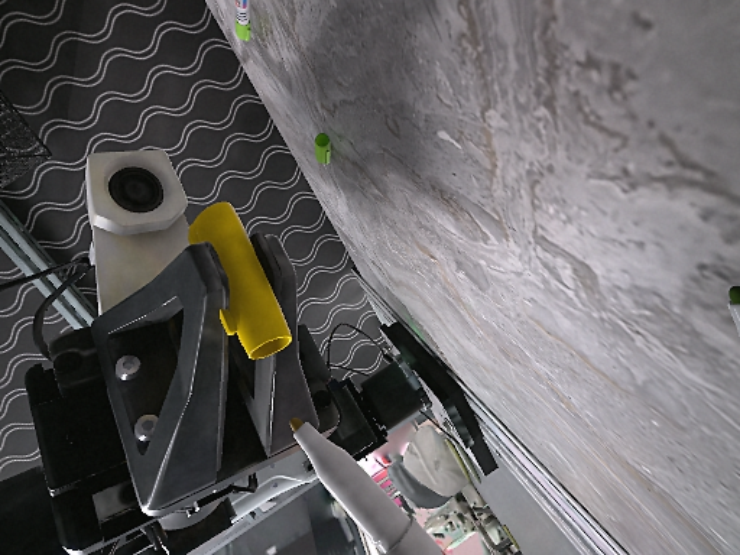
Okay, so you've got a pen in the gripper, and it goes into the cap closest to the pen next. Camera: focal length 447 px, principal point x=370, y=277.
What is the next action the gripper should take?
Swing the pen's back end 17° to the left and 7° nearer to the camera, pivoting on its leading end. Shift the pen 2.2 mm to the right and 2.8 mm further from the camera. Then push it straight in.
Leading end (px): x=291, y=418
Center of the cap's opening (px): x=271, y=347
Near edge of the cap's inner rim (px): x=268, y=341
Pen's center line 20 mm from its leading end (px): x=354, y=489
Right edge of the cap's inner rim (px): x=289, y=339
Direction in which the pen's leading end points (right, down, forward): [-0.69, -0.71, 0.14]
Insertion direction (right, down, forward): [-0.46, -0.82, 0.34]
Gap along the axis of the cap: 17.6 mm
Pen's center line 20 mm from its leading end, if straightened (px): x=331, y=510
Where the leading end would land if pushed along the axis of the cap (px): x=260, y=348
